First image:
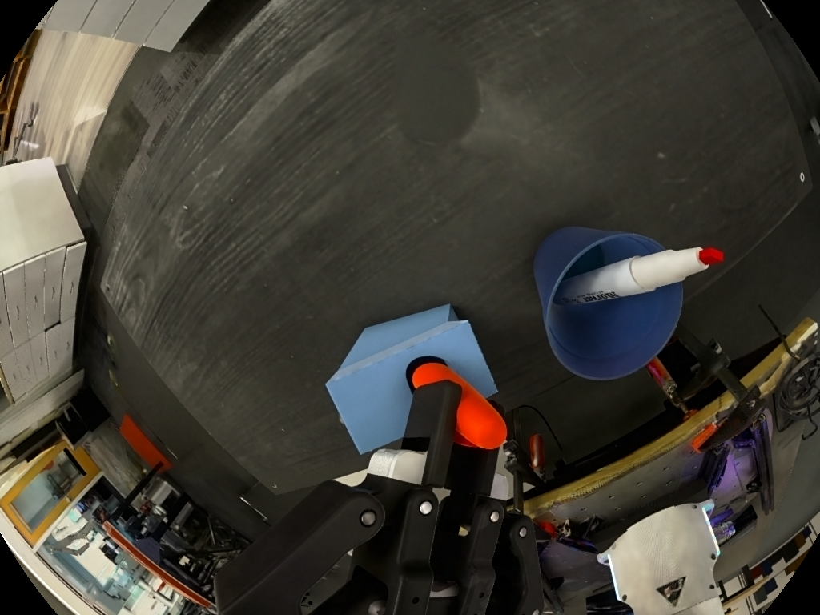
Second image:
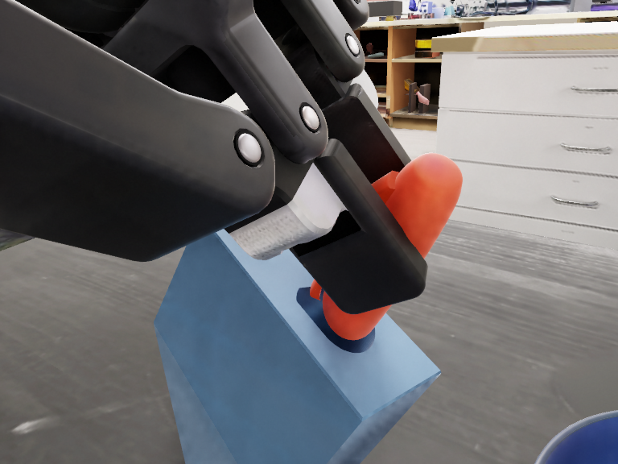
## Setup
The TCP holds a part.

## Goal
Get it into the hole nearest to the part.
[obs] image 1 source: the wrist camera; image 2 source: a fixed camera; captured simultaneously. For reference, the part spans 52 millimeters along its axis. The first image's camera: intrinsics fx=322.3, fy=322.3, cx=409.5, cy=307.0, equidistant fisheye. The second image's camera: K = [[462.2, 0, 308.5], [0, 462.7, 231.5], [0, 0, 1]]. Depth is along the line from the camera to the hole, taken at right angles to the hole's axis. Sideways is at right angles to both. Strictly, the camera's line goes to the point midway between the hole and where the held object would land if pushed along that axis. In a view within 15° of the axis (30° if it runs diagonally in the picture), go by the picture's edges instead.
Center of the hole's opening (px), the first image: (433,380)
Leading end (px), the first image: (433,381)
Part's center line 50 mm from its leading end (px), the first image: (491,436)
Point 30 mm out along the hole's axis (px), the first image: (445,393)
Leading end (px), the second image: (347,303)
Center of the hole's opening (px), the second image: (340,314)
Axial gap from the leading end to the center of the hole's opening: 3.9 mm
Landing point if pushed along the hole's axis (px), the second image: (340,313)
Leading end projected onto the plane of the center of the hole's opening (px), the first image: (432,380)
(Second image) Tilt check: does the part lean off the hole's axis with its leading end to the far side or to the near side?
Far side
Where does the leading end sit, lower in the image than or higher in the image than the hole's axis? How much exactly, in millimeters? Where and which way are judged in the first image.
Higher, 0.1 mm
